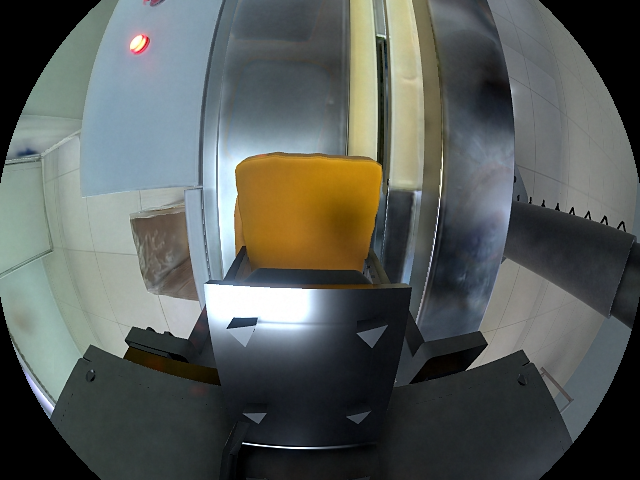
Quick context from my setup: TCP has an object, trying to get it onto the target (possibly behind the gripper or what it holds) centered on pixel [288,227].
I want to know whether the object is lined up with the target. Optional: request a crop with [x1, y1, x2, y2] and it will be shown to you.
[160, 90, 420, 350]
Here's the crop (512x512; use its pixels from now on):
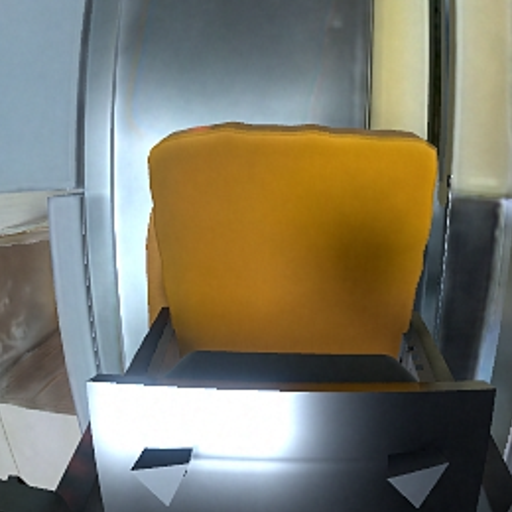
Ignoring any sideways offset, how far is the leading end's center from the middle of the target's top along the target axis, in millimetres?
Unclear when looking along the axis: roughly 7 to 23 mm. A look from the side would help.
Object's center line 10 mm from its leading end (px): (289, 285)
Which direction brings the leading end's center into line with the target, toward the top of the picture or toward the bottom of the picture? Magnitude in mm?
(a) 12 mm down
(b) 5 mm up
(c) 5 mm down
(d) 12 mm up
c
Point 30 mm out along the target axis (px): (240, 294)
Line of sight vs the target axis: 14°
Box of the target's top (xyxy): [144, 131, 374, 396]
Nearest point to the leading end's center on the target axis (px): (244, 286)
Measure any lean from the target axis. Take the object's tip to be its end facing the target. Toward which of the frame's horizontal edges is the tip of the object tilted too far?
Toward the top edge
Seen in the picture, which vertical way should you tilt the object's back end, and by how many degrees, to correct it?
Up, 15°
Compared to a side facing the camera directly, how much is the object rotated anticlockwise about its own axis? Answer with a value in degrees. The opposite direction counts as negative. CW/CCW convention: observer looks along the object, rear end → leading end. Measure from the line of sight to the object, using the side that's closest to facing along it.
0
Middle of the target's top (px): (252, 270)
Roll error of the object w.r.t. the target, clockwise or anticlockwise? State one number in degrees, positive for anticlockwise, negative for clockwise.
1
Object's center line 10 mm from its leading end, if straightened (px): (288, 276)
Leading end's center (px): (289, 268)
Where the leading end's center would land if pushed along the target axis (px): (290, 254)
